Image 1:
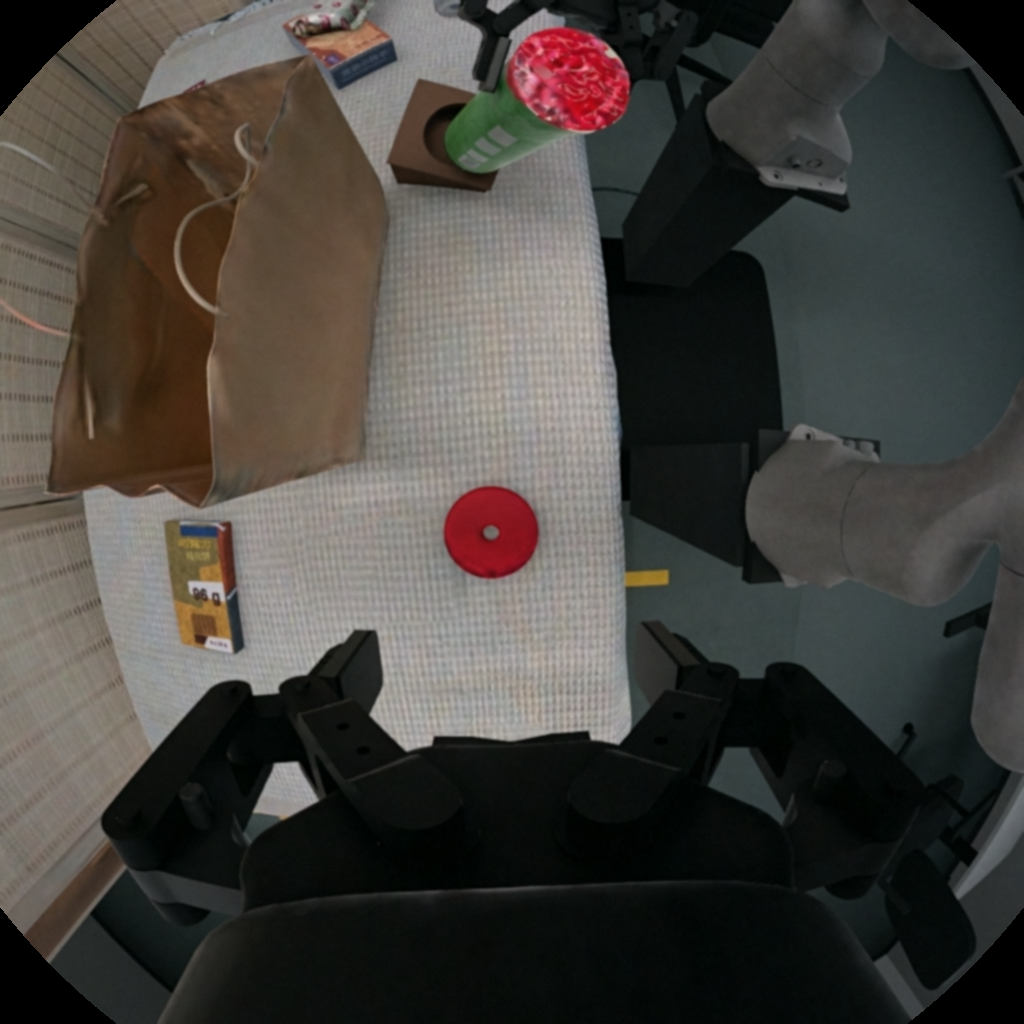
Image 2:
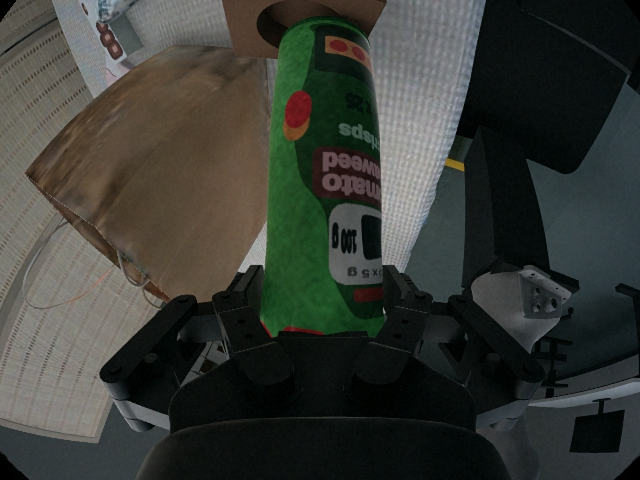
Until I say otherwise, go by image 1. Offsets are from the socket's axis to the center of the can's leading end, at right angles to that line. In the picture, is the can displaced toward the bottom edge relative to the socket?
Yes
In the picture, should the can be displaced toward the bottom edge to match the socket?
No
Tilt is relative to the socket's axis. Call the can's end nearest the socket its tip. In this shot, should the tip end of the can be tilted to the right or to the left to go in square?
It should be tilted to the right.
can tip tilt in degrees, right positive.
-8
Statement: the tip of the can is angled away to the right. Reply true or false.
false
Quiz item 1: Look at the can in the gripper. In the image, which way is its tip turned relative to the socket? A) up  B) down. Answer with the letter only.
B
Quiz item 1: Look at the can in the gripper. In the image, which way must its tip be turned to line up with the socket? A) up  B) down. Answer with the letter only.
A
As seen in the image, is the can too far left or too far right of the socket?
Too far right
